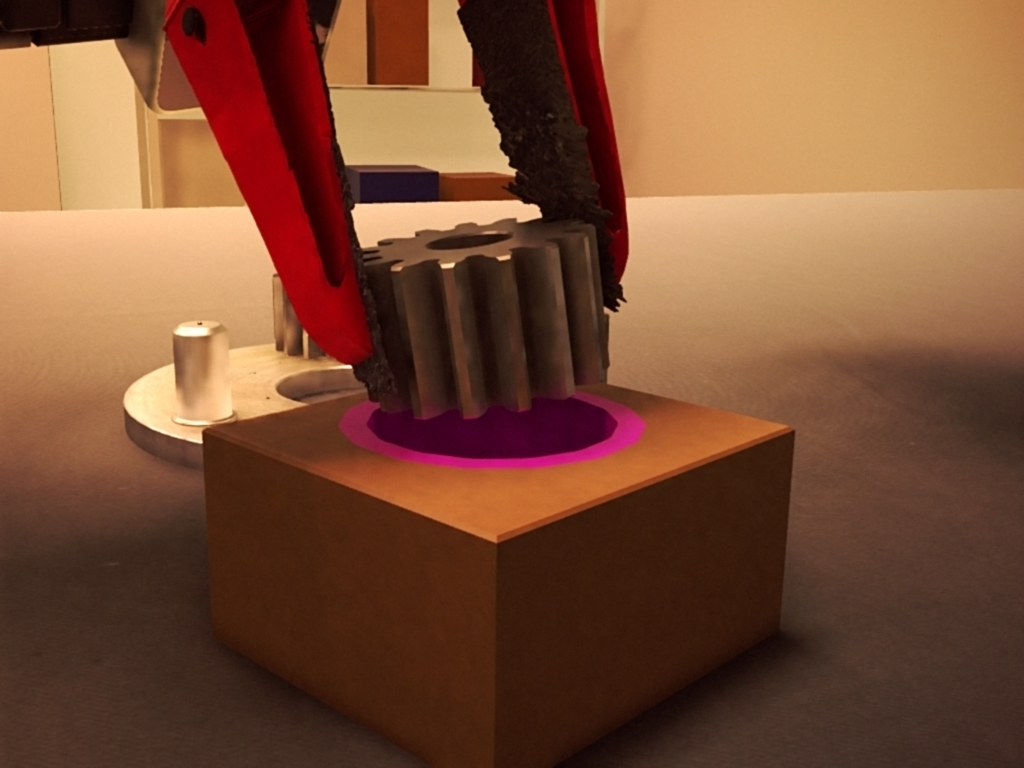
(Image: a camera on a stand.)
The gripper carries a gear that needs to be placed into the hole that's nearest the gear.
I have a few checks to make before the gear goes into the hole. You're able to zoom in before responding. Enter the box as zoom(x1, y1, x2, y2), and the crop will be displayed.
zoom(280, 160, 720, 600)
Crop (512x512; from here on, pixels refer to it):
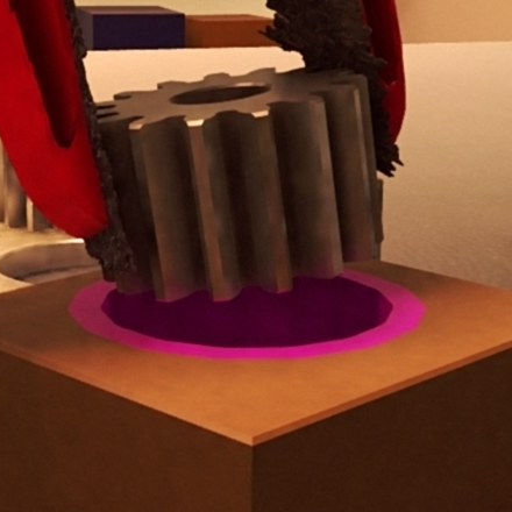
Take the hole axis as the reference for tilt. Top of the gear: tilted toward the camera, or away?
Toward
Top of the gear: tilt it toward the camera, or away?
Away
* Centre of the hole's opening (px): (247, 303)
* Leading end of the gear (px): (243, 256)
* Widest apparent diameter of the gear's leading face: 280 px
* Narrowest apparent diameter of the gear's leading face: 78 px
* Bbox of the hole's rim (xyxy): [101, 266, 391, 347]
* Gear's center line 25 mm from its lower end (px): (221, 92)
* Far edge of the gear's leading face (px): (243, 221)
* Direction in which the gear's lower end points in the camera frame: [0.13, 0.95, 0.28]
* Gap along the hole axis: 0.007 m
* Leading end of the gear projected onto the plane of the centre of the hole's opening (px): (243, 302)
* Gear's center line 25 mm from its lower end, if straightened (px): (245, 90)
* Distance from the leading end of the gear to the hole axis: 0.001 m
